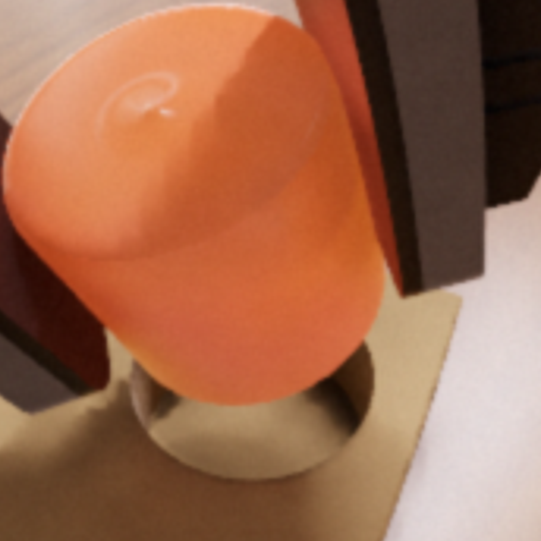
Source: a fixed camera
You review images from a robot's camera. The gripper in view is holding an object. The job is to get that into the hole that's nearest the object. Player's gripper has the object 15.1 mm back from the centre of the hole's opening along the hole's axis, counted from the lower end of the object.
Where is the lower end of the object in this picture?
(247, 279)

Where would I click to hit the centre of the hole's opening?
(251, 370)

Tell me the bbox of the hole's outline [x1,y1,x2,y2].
[130, 280, 374, 478]

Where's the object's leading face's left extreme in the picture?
(121, 303)

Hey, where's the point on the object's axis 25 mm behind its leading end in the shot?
(152, 110)

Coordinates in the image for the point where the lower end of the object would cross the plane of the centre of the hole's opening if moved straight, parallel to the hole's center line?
(253, 368)

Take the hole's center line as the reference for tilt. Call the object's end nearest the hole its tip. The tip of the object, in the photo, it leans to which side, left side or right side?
right

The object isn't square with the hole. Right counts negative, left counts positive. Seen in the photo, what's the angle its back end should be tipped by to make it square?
-14°

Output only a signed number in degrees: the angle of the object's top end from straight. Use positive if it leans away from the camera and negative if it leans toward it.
-10

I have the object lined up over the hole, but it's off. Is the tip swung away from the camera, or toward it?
Away from the camera.

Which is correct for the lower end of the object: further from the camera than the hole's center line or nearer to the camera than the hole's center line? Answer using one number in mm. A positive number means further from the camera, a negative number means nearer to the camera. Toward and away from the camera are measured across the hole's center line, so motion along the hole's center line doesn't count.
0

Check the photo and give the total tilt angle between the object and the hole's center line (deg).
17°
